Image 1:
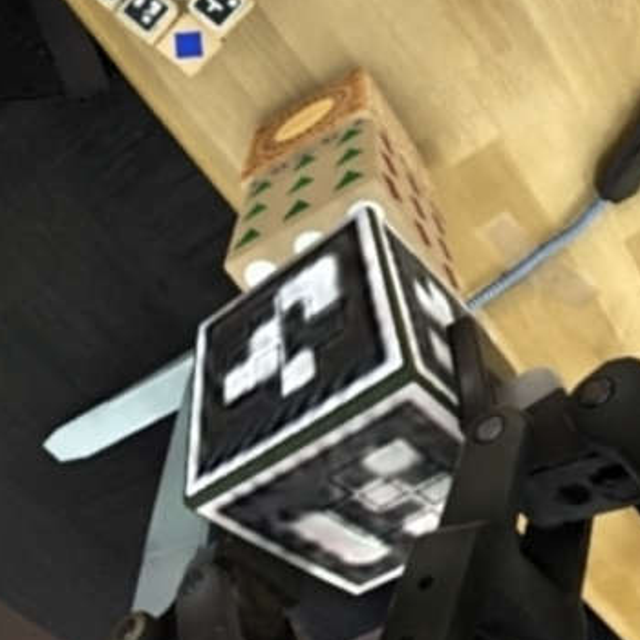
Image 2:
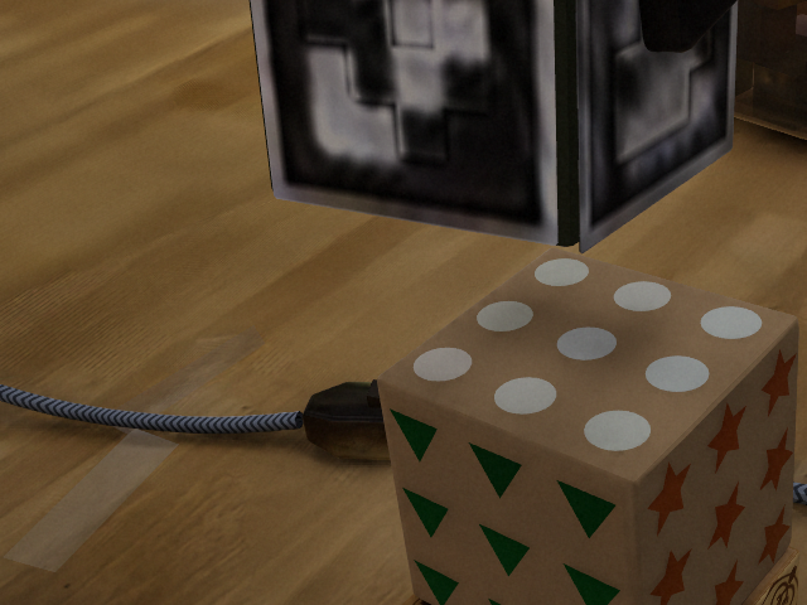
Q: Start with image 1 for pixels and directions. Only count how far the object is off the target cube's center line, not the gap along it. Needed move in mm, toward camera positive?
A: -12.3 mm
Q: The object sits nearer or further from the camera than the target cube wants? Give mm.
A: Nearer, 12.3 mm.
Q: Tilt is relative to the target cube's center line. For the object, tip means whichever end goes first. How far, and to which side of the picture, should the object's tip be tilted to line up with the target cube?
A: 5° to the right
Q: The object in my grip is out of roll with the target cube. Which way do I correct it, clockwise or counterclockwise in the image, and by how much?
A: Clockwise, by 6°.
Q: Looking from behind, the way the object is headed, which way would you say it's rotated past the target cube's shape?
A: Counterclockwise.
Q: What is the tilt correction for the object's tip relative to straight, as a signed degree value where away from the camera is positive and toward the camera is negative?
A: +5°
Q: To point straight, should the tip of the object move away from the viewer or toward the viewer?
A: away
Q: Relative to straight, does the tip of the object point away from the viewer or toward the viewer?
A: toward
